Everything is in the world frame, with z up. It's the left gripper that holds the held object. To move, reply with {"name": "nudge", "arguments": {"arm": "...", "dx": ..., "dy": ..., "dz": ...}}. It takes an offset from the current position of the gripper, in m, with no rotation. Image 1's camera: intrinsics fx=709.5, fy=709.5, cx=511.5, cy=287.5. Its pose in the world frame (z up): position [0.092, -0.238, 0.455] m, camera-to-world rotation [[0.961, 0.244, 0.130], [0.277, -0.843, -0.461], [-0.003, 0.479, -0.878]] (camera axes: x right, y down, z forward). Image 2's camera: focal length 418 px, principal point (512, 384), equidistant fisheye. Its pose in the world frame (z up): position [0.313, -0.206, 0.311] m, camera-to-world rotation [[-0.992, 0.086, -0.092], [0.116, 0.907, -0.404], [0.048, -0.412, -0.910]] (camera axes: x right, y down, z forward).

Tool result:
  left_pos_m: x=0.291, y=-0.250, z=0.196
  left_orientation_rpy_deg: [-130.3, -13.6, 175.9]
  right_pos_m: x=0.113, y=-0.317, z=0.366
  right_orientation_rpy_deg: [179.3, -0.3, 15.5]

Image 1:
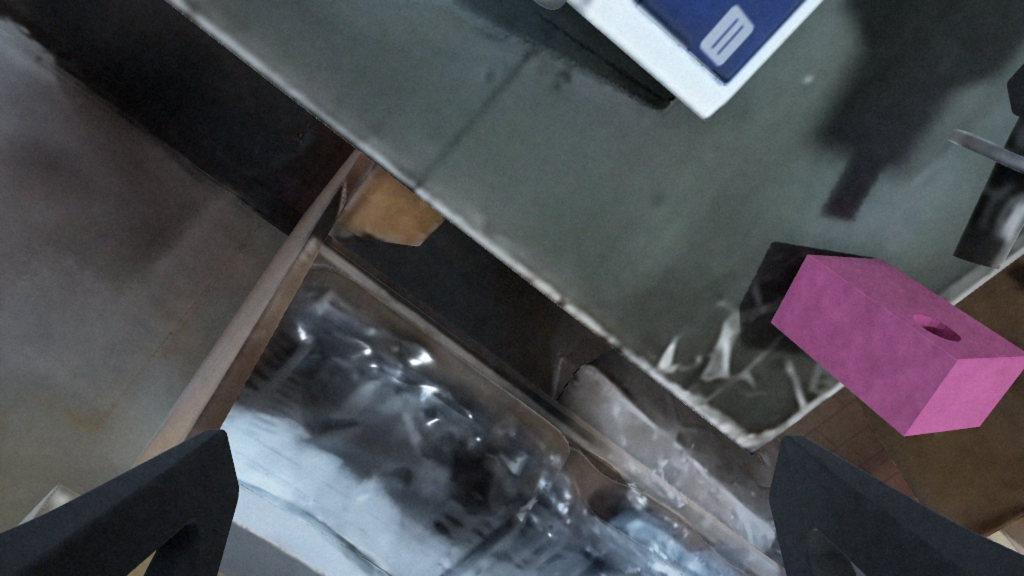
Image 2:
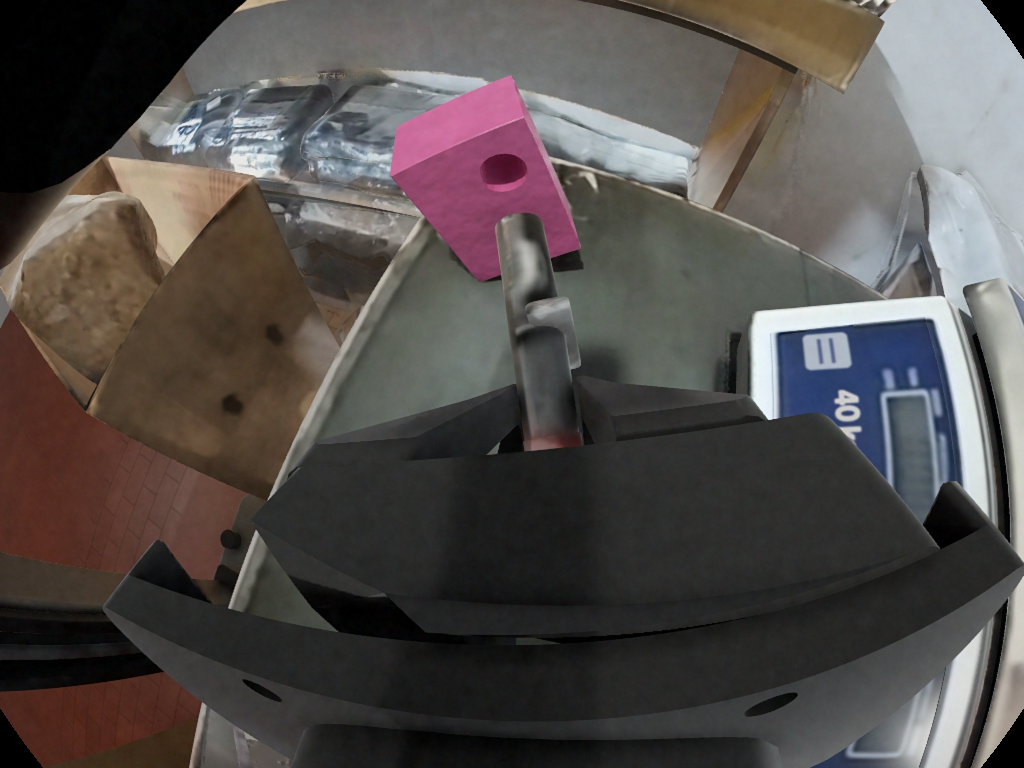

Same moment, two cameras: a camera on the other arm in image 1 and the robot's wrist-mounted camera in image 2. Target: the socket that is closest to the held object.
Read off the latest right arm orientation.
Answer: [179.3, -0.3, 15.5]
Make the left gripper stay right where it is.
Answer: {"name": "nudge", "arguments": {"arm": "left", "dx": 0.000, "dy": 0.000, "dz": 0.000}}
